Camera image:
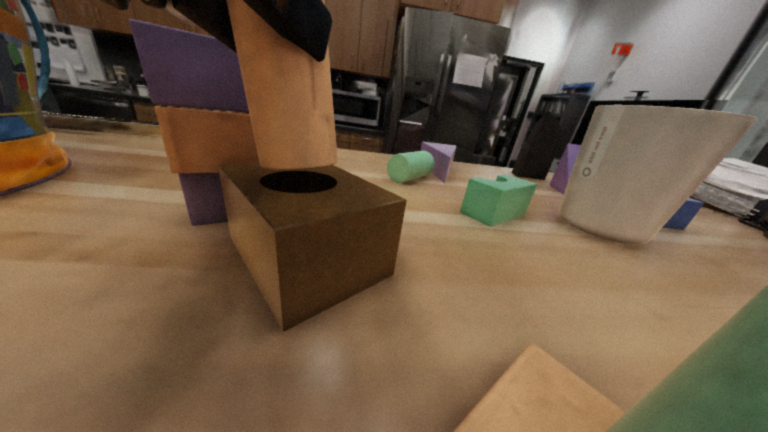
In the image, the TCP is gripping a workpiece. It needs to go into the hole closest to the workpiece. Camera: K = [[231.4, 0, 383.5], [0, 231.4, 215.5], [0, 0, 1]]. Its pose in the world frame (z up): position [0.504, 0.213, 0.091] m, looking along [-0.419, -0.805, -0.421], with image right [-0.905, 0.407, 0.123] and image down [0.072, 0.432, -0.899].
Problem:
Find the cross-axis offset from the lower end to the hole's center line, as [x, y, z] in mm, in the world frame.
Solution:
[0.5, 0.0, 0.0]
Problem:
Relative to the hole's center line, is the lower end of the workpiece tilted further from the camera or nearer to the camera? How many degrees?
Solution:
Nearer, 6°
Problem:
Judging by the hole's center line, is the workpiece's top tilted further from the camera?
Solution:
Yes
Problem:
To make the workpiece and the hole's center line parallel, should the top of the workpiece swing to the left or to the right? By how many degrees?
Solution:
Right, 6°
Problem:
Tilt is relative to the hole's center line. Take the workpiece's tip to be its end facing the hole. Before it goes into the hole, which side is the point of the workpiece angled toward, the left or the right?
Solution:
It's angled toward the right.
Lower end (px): (300, 163)
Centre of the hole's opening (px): (300, 180)
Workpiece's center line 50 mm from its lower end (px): (285, 50)
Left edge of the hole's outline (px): (259, 179)
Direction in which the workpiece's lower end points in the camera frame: [0.01, 0.93, 0.37]
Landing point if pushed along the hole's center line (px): (301, 180)
